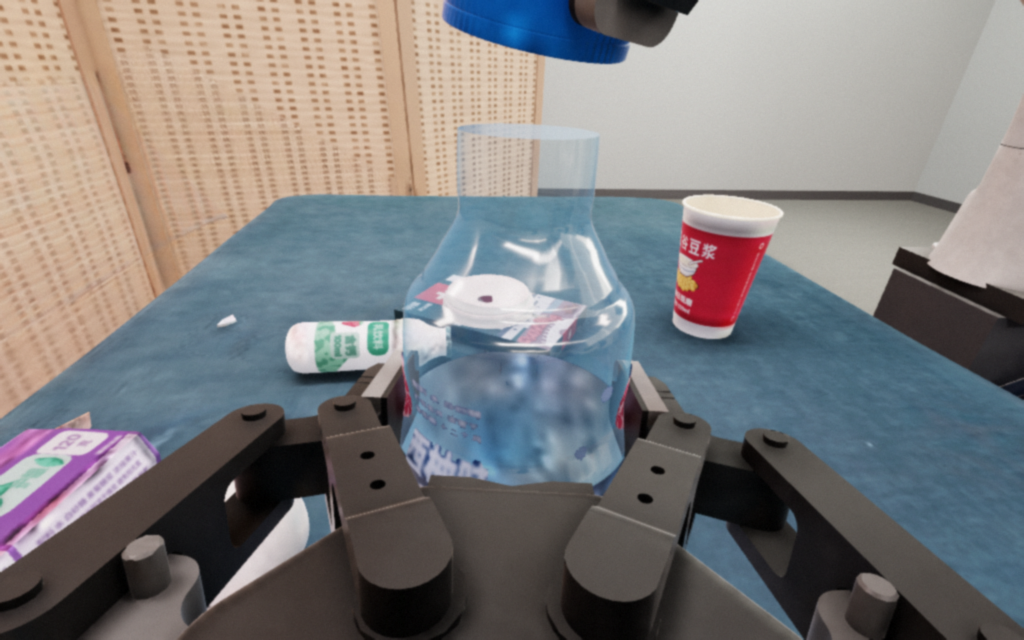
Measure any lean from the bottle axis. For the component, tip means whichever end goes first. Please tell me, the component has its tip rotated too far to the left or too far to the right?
Too far to the left.
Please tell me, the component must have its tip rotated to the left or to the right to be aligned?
To the right.
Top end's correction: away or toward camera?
away
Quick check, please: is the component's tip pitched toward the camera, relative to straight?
No
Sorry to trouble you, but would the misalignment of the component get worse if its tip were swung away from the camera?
Yes
